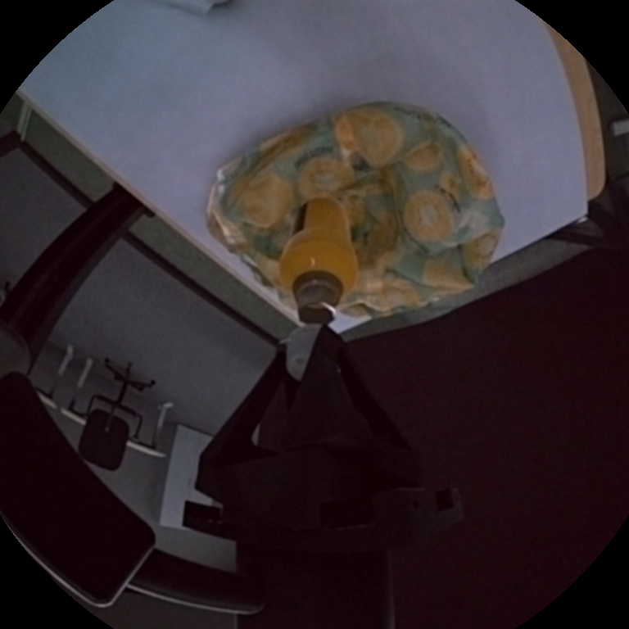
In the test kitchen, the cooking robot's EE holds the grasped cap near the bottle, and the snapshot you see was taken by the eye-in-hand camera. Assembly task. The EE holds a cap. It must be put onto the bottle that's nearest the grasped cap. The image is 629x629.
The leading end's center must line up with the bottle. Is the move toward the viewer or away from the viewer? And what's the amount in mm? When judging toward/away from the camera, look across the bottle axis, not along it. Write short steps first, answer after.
Leading end at (314, 343), bottle at (316, 315)
Gap along the axis ≈ 21.1 mm
Pushed straight on, it lands at (315, 315)
Its miss has a component of 0.3 px away from the viewer
Scale that way ≈ 1.01 px/mm
Offset = 0.3 / 1.01 = 0.3 mm
Answer: toward, 0.3 mm

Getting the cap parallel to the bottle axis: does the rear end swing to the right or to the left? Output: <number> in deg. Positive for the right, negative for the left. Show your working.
Leading end at (314, 343)
10 mm back along its center line: (314, 356)
If it were straight, that would be at (313, 357)
The difference has a component of 0.2 px to the right
At about 1.77 px/mm, that's 0.2 / 1.77 = 0.1 mm
Its rear end leans asin(0.1 / 10) = 1° that way, so its leading end points to the left
Answer: -1

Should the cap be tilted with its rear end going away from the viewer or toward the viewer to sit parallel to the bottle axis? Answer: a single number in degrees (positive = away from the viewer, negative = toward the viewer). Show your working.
If it were straight, the cap would be seen about 56° from end-on
It's seen about 47° from end-on
Its rear end leans 56 - 47 = 9° toward the viewer, so its leading end points away from the viewer
Answer: 9
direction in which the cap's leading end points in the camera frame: [0.03, -0.65, 0.76]
